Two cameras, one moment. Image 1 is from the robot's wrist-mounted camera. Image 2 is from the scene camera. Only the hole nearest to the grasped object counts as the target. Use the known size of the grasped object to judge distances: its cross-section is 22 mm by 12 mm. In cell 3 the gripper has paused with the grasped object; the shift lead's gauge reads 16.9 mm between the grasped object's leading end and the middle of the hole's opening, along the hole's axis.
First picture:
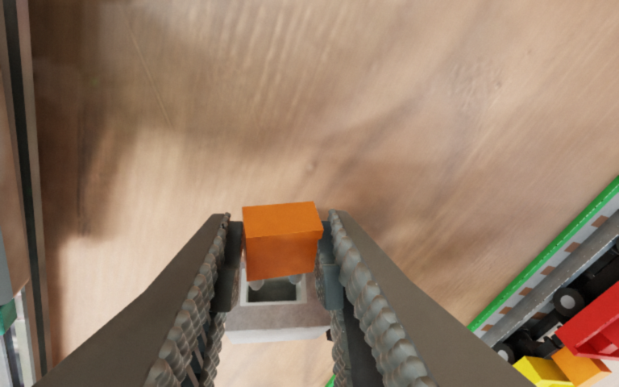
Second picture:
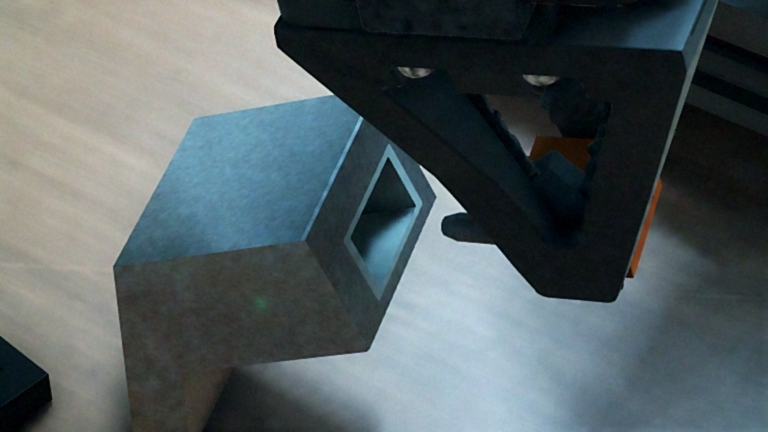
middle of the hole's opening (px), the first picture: (274, 285)
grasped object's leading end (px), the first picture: (275, 283)
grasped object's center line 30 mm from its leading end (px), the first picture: (281, 231)
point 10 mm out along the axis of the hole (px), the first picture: (274, 278)
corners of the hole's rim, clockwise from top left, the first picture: (247, 271), (299, 270), (301, 300), (245, 302)
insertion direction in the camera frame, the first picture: [-0.14, 0.53, 0.83]
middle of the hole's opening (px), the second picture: (384, 221)
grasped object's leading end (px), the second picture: (454, 195)
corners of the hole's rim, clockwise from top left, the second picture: (388, 155), (416, 206), (379, 288), (350, 237)
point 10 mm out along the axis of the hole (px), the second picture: (430, 215)
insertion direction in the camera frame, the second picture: [-0.85, 0.12, 0.51]
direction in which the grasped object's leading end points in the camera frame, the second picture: [-0.93, -0.08, 0.36]
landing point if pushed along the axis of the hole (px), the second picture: (375, 206)
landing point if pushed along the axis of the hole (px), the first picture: (273, 294)
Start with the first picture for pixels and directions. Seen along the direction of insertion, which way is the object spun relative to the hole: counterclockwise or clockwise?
It's spun counterclockwise.
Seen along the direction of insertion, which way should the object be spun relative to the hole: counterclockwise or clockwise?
It should be spun clockwise.
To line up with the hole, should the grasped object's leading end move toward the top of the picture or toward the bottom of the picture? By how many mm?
up, 3.7 mm
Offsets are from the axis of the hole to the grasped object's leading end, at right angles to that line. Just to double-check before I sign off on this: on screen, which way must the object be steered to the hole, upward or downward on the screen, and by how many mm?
Upward, 3.7 mm
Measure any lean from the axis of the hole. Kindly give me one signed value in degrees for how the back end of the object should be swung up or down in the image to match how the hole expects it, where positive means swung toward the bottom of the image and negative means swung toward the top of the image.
+15°
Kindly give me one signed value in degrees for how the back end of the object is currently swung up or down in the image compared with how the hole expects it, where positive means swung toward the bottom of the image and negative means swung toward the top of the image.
-15°
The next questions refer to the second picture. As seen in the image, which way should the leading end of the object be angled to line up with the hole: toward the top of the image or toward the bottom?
bottom
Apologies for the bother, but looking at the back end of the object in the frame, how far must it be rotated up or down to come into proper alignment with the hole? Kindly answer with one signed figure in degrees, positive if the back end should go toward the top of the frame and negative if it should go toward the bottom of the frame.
+12°
